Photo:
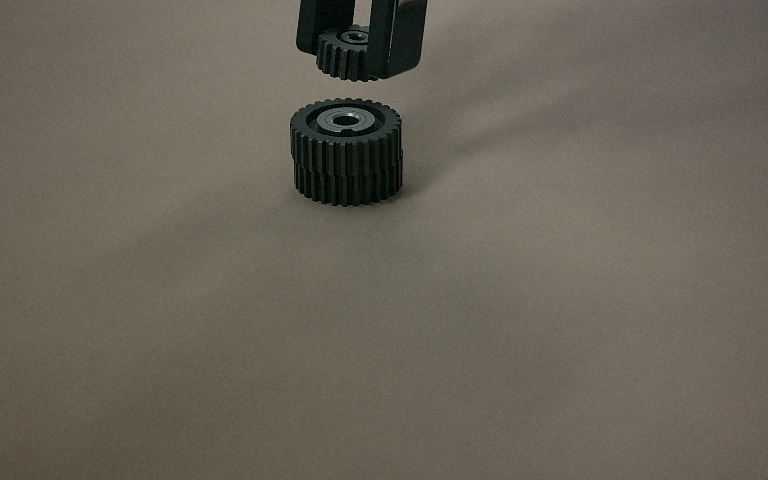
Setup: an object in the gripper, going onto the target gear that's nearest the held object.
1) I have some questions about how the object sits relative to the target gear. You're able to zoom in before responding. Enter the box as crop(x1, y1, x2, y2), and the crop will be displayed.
crop(230, 10, 430, 210)
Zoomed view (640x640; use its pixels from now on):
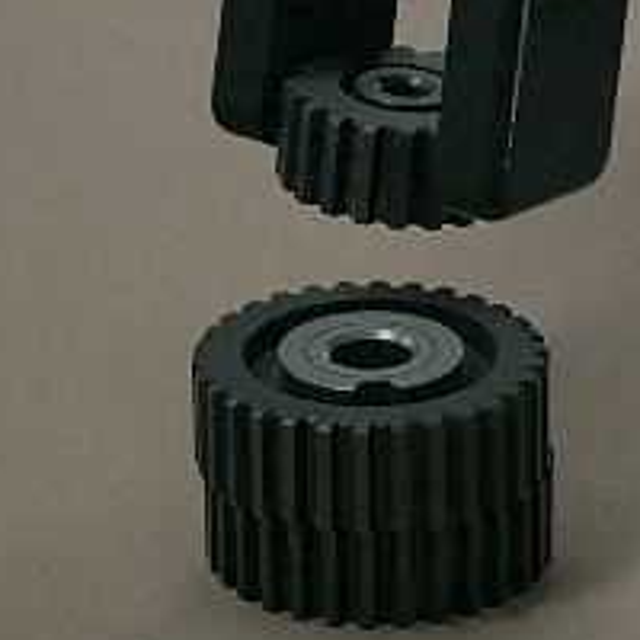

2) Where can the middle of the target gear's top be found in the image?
[371, 349]

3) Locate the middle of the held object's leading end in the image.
[395, 184]

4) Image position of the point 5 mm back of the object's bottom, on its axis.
[400, 134]

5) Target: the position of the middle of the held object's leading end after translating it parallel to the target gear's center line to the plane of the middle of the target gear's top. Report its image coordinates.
[396, 284]

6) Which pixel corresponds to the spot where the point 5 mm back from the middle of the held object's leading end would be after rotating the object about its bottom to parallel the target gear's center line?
[395, 134]

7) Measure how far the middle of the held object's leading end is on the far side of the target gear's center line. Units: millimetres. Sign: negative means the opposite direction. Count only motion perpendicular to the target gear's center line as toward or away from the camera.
14.3

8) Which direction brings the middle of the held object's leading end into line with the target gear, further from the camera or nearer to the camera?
Nearer

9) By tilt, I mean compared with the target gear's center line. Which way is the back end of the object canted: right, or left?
It's canted right.
